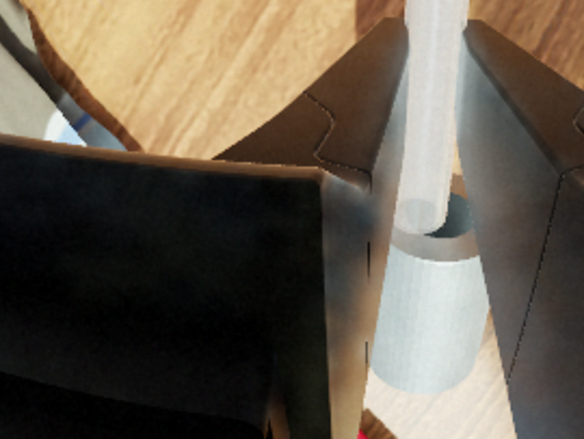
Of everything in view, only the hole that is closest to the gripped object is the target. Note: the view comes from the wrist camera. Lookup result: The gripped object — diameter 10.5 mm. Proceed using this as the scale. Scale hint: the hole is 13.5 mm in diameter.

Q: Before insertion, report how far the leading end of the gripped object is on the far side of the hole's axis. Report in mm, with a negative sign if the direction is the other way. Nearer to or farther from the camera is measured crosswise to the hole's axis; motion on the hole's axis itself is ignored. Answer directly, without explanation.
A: -3.3
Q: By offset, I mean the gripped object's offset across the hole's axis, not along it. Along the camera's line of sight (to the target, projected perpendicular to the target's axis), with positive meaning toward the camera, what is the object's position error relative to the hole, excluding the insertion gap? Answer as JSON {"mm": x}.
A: {"mm": 3.3}
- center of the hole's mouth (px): (441, 213)
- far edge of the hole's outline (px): (443, 190)
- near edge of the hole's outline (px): (438, 238)
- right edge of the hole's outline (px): (476, 217)
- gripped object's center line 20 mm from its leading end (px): (425, 130)
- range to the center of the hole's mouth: 13.3 cm
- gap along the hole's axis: 2.3 mm
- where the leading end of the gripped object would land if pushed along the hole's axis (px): (416, 222)
